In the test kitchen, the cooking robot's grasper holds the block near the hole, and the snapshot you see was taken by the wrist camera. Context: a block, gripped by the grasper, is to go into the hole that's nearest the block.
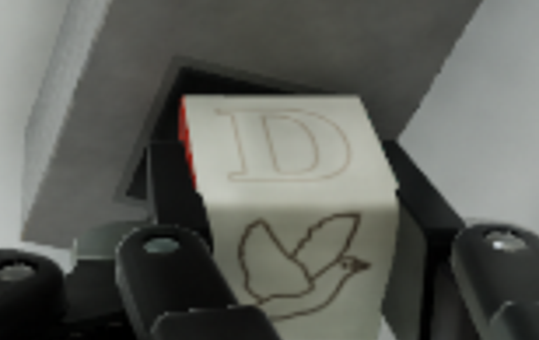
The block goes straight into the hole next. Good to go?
Not yet. Tilt the block's back end 4° to the far side, pivoting on its leading end. Twist it 17° clockwise, as seen from its back end. Shift the block 4.5 mm left and 2.0 mm to the near side. Then push it straight in.
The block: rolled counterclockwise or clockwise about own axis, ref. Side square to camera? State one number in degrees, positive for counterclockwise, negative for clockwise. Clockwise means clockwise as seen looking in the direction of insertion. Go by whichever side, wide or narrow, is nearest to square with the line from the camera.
-16
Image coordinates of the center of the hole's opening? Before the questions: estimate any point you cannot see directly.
[234, 152]
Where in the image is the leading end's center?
[262, 161]
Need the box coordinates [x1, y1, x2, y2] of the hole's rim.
[124, 65, 350, 229]
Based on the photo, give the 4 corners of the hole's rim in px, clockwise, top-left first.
[180, 65], [350, 106], [281, 229], [124, 195]
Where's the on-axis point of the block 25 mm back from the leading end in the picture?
[286, 258]
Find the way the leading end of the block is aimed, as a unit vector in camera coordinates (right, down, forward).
[0.00, -0.50, 0.87]
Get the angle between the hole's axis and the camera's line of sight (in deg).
41°
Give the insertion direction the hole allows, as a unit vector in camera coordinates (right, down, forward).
[-0.02, -0.55, 0.84]
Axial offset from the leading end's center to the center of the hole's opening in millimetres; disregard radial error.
1.7 mm
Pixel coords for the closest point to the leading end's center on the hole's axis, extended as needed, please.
[235, 158]
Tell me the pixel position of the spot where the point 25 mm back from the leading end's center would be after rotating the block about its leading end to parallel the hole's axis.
[289, 264]
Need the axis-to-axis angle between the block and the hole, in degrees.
4°
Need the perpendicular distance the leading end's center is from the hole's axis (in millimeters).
4.9 mm
